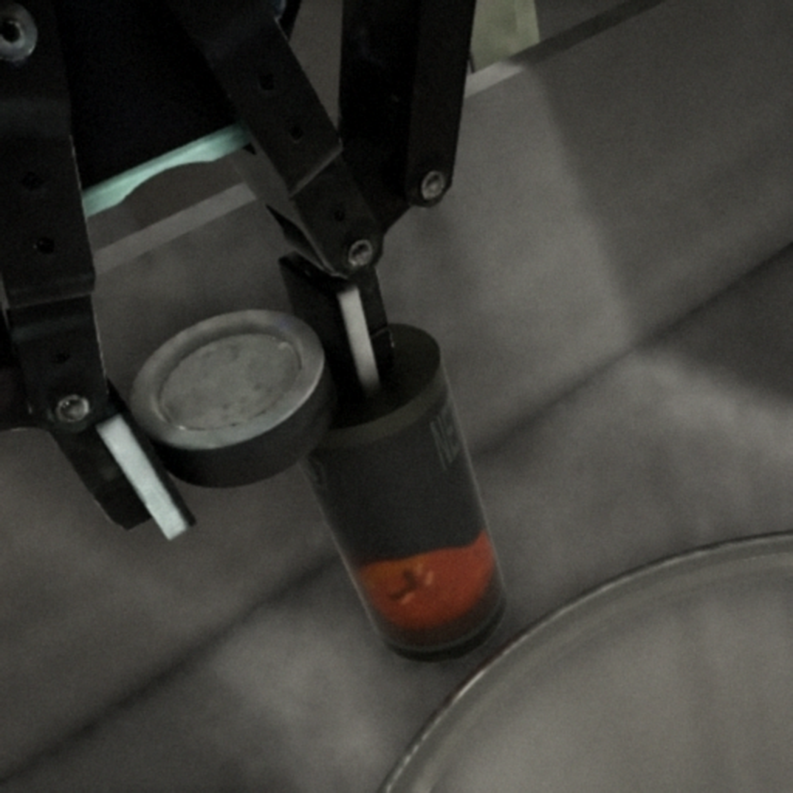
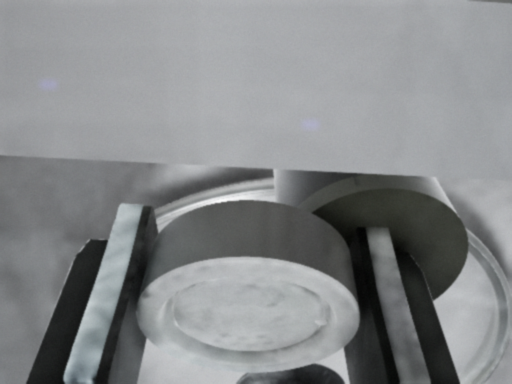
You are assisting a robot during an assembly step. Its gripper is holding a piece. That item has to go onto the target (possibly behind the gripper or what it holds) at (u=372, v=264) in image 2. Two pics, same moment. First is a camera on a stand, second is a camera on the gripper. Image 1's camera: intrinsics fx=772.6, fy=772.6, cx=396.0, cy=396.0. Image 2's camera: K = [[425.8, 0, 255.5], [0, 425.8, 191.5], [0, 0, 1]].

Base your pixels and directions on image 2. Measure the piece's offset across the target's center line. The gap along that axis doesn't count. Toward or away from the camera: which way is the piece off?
Toward the camera
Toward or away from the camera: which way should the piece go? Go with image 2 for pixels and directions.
Away from the camera
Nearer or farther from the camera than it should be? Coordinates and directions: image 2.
nearer
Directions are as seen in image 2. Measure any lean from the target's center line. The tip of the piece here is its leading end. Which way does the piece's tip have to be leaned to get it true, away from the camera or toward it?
Away
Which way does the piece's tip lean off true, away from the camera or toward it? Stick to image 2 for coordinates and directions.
Toward
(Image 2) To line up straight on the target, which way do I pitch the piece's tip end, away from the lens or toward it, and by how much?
Away from the lens, 9°
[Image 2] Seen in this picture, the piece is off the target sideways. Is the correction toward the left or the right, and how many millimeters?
Toward the right, 25.3 mm
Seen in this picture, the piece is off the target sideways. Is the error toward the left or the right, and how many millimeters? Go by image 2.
Toward the left, 25.3 mm
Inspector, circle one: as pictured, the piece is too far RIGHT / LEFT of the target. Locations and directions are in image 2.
Left
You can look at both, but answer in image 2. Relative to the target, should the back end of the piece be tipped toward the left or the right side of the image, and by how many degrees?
Toward the right side, 3 degrees
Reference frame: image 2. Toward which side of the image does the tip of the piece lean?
Right
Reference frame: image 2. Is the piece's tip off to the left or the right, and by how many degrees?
The right, 3°
